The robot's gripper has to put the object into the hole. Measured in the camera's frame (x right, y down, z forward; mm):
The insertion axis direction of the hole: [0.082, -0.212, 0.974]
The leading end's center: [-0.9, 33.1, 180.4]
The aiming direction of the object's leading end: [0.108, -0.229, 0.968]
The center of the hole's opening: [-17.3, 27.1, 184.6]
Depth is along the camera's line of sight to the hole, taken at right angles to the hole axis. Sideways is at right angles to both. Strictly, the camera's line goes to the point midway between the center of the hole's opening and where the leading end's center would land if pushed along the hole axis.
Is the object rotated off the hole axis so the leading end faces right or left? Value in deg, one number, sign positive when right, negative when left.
1
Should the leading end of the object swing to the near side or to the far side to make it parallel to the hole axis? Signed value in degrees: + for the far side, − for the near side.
1
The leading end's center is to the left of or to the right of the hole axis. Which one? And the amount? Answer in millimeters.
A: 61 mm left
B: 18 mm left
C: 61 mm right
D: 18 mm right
D
